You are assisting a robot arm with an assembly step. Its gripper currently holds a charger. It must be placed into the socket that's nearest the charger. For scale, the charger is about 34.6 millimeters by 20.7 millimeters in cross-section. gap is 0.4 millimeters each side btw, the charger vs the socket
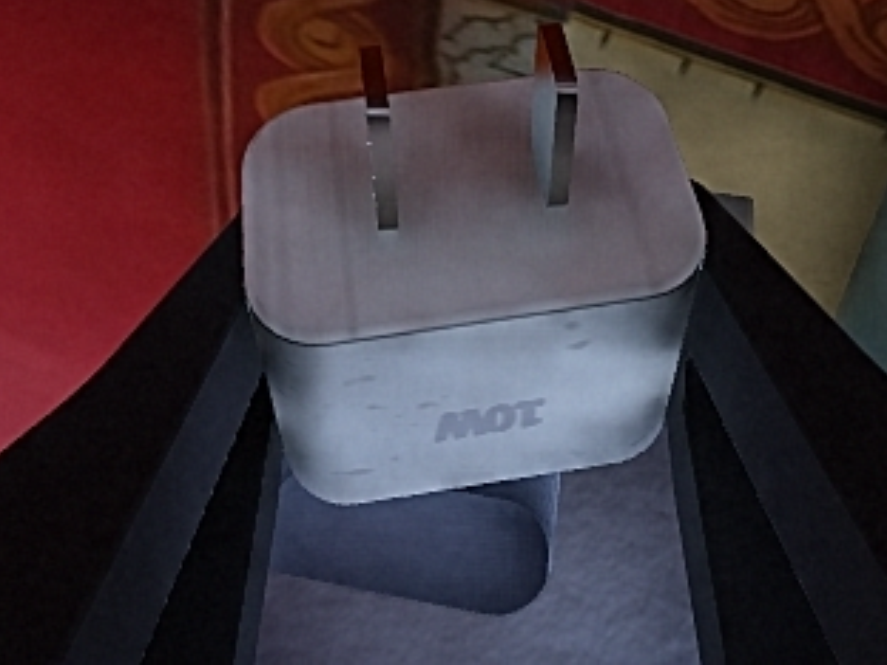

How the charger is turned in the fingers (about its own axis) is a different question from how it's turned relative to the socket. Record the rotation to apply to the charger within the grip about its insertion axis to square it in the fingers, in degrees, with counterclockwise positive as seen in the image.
-9°
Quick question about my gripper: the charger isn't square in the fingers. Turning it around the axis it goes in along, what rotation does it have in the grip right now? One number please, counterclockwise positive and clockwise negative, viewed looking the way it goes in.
9°
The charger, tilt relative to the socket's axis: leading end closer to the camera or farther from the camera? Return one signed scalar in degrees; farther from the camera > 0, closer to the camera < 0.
1
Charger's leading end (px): x=468, y=372
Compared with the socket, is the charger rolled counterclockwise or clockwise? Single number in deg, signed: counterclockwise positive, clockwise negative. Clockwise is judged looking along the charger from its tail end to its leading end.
18
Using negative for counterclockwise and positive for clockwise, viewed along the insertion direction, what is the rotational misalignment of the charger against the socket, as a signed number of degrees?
-18°
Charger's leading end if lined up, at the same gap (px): x=381, y=373
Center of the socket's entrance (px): x=390, y=478
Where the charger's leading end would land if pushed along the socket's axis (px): x=467, y=477
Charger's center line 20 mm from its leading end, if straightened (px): x=469, y=255
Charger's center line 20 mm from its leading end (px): x=467, y=261
